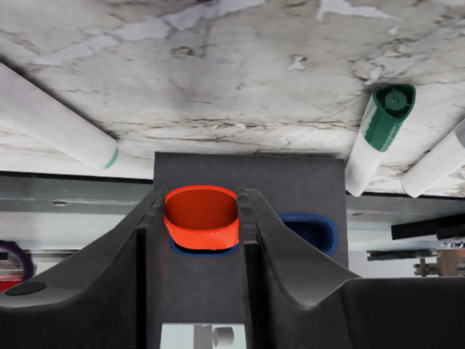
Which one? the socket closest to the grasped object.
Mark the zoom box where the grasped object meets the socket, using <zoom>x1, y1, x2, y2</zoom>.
<zoom>160, 180, 270, 290</zoom>
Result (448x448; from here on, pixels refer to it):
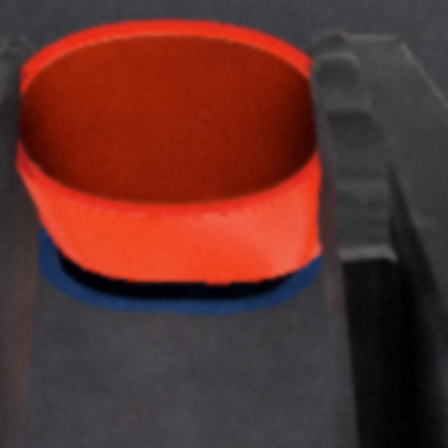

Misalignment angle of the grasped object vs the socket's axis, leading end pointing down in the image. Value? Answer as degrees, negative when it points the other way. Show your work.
Leading end at x=192, y=191
30 mm back along its center line: x=170, y=118
If it were straight, that would be at x=203, y=145
The difference has a component of 27.4 px up in the image
At about 13.14 px/mm, that's 27.4 / 13.14 = 2.1 mm
Its rear end leans asin(2.1 / 30) = 4° that way, so its leading end points down in the image
=> 4

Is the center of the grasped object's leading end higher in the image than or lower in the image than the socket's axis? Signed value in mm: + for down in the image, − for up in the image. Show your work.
Leading end at x=192, y=191, socket at x=180, y=217
Gap along the axis ≈ 24.6 mm
Pushed straight in, it lands at x=185, y=218
Its miss has a component of 1.2 px down in the image
Scale that way ≈ 9.61 px/mm
Offset = 1.2 / 9.61 = 0.1 mm
=> 0.1
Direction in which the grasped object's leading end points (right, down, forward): [0.00, 0.30, 0.96]
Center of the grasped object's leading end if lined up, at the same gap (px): x=186, y=190
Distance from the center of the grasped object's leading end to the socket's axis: 0.5 mm
